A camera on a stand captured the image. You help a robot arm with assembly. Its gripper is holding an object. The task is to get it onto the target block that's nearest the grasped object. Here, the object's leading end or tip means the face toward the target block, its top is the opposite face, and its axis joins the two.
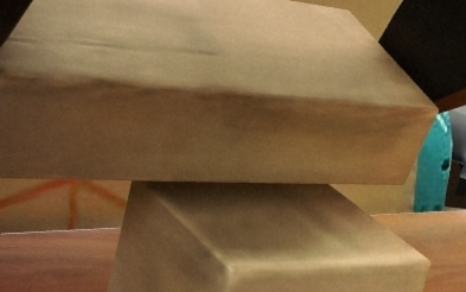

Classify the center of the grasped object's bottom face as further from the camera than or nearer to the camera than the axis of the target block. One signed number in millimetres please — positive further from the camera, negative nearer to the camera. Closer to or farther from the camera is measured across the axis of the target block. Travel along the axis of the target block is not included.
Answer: 13.2
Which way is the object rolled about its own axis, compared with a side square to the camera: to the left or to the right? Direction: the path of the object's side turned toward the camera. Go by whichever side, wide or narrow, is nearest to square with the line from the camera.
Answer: Right
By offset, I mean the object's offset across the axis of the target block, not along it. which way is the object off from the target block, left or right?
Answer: left
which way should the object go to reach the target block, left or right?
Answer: right
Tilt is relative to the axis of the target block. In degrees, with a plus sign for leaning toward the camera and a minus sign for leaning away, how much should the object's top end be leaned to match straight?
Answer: -12°
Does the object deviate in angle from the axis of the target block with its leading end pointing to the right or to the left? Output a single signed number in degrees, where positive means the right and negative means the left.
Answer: -7
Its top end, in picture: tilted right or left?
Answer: right
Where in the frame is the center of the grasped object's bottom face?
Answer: (180, 121)
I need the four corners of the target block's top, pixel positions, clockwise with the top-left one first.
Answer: (126, 170), (322, 177), (436, 261), (233, 270)
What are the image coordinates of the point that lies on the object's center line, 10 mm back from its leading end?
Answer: (203, 61)
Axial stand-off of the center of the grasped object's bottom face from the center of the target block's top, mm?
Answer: 5.8 mm
